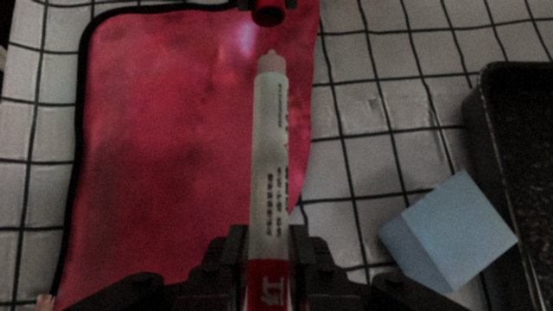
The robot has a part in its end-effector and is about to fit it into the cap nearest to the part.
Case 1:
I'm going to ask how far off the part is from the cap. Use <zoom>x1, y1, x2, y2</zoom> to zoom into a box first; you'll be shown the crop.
<zoom>200, 0, 370, 170</zoom>
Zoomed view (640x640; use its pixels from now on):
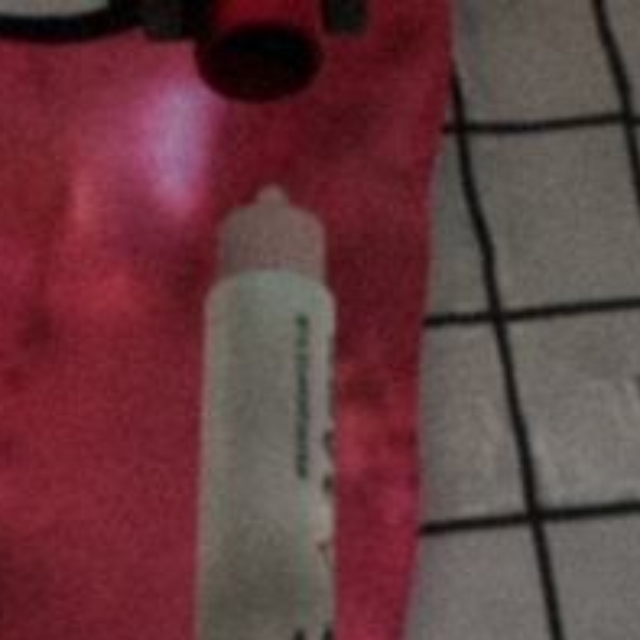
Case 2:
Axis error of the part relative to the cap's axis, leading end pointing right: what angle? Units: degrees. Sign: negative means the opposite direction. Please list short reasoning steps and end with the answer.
Leading end at (272, 189)
50 mm back along its center line: (265, 580)
If it were straight, that would be at (303, 575)
The difference has a component of 38.3 px left
At about 9.12 px/mm, that's 38.3 / 9.12 = 4.2 mm
Its rear end leans asin(4.2 / 50) = 5° that way, so its leading end points right
Answer: 5
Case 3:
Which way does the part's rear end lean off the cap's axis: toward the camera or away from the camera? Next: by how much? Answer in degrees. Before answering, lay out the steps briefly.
Leading end at (272, 189)
50 mm back along its center line: (265, 580)
If it were straight, that would be at (303, 575)
The difference has a component of 3.2 px away from the camera
At about 3.19 px/mm, that's 3.2 / 3.19 = 1.0 mm
Its rear end leans asin(1.0 / 50) = 1° that way, so its leading end points toward the camera
Answer: 1° away
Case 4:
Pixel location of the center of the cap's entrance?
(261, 64)
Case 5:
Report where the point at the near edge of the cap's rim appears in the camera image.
(257, 25)
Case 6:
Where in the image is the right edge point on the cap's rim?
(316, 59)
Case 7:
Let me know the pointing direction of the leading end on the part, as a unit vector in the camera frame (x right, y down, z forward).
[0.01, -0.95, 0.32]
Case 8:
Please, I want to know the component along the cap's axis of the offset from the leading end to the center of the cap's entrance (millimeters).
19.0
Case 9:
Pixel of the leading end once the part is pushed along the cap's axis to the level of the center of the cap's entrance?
(262, 61)
